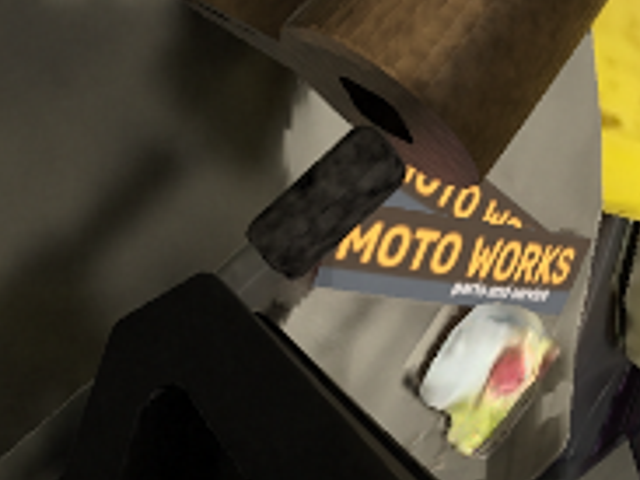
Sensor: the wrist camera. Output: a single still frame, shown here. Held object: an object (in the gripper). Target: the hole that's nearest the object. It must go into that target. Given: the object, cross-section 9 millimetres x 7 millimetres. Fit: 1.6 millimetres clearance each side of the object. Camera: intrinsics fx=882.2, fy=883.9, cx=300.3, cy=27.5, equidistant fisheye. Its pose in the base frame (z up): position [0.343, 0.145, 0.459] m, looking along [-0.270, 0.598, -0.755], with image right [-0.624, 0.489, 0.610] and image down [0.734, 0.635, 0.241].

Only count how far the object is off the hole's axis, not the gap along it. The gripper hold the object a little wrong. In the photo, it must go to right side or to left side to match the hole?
Left side

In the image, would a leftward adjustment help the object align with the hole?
Yes

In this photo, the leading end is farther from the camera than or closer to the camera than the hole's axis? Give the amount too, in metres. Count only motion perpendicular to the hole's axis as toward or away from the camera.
closer, 0.010 m

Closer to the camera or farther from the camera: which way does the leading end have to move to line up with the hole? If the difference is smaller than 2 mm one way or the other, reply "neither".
farther

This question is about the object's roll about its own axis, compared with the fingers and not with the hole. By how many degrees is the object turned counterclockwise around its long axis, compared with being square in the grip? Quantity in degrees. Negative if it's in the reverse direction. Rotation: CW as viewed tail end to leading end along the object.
-18

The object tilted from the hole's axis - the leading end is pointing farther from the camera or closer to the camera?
closer

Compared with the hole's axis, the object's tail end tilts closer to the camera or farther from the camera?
farther

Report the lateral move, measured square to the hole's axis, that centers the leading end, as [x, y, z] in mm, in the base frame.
[0.0, 4.3, -9.4]

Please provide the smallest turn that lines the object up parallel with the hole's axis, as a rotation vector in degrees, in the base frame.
[0, -12, 0]

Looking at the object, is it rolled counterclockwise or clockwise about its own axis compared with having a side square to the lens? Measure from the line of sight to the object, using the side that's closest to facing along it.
counterclockwise

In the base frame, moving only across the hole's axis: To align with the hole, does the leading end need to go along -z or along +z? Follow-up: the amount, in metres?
-z, 0.009 m

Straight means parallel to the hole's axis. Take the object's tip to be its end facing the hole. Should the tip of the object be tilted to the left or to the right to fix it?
The tip should be tilted to the left.

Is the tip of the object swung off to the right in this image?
Yes.

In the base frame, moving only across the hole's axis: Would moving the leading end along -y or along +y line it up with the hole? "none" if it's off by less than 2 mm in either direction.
+y

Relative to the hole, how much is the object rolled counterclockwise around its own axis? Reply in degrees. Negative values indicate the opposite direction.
-5
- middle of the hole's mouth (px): [376, 111]
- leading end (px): [389, 145]
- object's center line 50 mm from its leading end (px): [86, 419]
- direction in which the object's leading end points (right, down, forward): [0.73, -0.67, 0.11]
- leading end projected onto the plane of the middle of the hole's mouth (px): [413, 114]
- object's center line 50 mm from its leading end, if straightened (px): [118, 474]
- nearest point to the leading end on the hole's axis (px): [354, 139]
